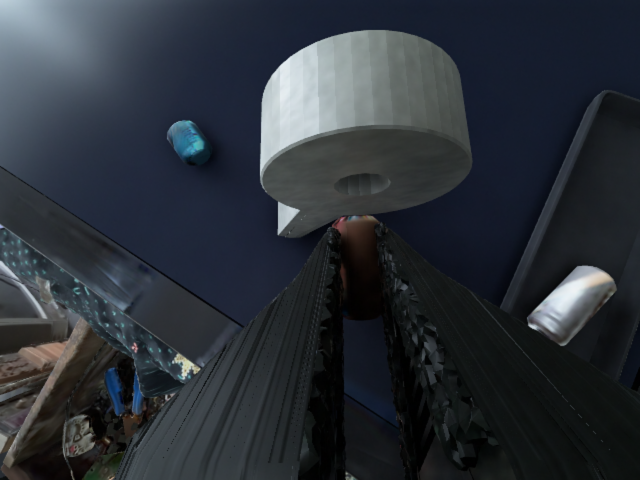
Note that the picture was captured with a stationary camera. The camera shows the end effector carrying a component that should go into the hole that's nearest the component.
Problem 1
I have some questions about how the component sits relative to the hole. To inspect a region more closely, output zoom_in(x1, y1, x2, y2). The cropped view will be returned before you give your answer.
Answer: zoom_in(230, 120, 450, 340)
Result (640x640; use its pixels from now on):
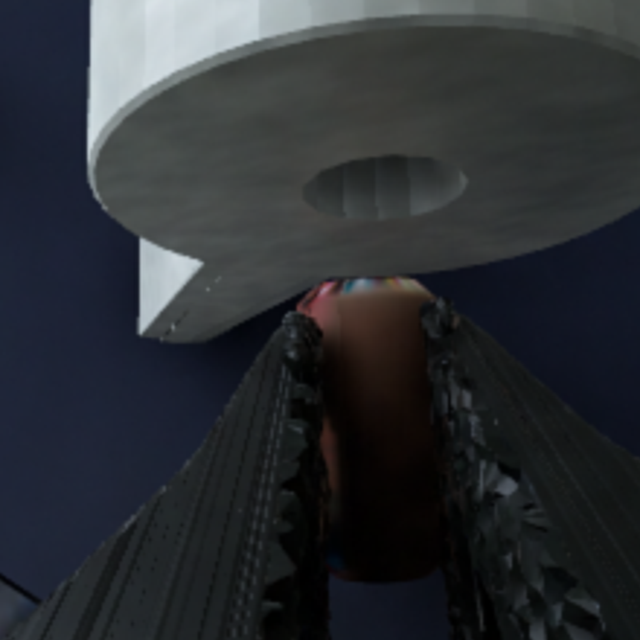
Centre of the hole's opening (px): (384, 190)
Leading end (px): (365, 283)
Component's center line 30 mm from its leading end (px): (379, 546)
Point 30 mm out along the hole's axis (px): (400, 472)
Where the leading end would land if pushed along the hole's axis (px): (362, 221)
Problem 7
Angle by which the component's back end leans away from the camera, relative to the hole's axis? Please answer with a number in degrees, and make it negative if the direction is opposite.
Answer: 11
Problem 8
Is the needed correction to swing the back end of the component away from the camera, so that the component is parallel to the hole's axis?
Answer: No
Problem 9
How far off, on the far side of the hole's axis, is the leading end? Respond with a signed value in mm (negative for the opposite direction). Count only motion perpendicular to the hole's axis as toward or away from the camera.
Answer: 8.8
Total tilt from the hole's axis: 11°
